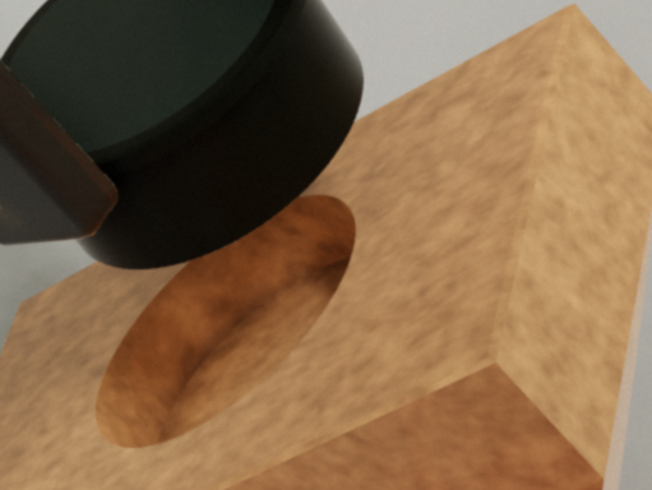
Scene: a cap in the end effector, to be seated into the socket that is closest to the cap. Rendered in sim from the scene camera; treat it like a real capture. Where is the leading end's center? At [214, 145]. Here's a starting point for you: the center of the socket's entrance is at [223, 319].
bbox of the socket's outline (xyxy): [96, 194, 355, 447]
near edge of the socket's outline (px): [270, 373]
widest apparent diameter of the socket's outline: 335 px
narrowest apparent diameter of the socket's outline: 135 px
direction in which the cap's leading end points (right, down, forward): [0.53, 0.65, 0.54]
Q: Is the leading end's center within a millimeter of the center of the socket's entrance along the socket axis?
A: no
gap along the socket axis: 19 mm
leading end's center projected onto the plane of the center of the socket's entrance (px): [305, 241]
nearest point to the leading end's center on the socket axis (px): [131, 224]
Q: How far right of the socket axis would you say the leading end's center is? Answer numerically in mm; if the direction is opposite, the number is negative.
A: +15
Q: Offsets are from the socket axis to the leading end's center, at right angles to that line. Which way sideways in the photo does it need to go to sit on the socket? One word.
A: left
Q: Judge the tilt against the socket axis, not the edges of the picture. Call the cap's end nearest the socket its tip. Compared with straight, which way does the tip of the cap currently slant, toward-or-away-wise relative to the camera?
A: Away from the camera
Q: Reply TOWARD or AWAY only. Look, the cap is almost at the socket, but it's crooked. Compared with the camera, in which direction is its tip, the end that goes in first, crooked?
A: AWAY
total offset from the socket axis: 15 mm
